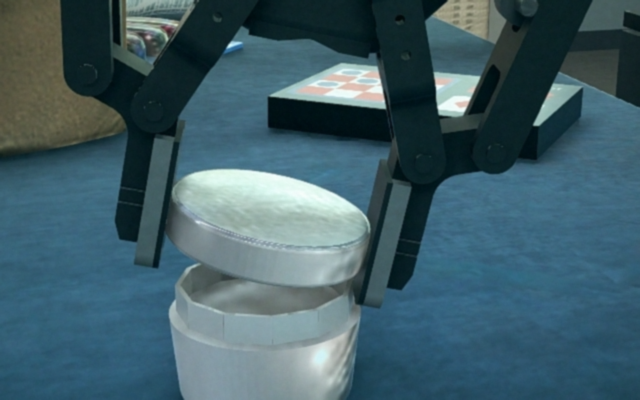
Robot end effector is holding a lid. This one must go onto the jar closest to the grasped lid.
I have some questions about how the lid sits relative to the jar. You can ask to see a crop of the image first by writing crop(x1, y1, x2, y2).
crop(90, 70, 420, 400)
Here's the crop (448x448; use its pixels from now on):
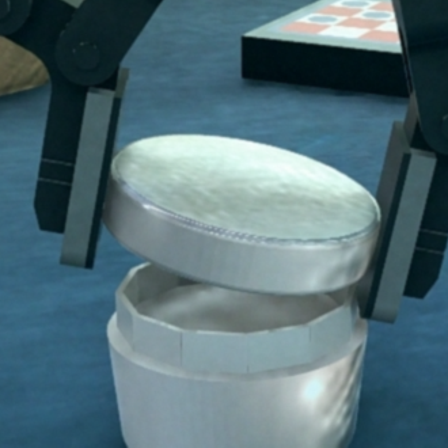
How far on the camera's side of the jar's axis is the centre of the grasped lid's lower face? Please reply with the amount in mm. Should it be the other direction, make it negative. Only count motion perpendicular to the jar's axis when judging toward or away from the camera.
0.2
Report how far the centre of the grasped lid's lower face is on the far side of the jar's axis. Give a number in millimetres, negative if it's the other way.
-0.2
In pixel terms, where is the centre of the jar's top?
(237, 286)
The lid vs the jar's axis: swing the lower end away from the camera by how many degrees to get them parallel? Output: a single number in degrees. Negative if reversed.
-2
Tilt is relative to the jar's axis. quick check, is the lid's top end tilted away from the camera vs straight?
no
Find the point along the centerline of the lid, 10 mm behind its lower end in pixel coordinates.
(246, 191)
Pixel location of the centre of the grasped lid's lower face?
(236, 236)
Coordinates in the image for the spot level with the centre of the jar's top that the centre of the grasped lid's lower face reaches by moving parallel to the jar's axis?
(237, 287)
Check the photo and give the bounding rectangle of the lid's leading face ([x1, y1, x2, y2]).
[100, 181, 370, 298]
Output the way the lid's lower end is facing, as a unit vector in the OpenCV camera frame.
[-0.21, 0.92, 0.33]
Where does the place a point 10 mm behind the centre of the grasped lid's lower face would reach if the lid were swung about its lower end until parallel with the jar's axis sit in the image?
(235, 189)
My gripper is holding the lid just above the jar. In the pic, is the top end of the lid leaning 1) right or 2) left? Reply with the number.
1
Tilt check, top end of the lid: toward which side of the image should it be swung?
Left
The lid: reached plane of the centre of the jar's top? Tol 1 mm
no
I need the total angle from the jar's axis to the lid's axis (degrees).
12
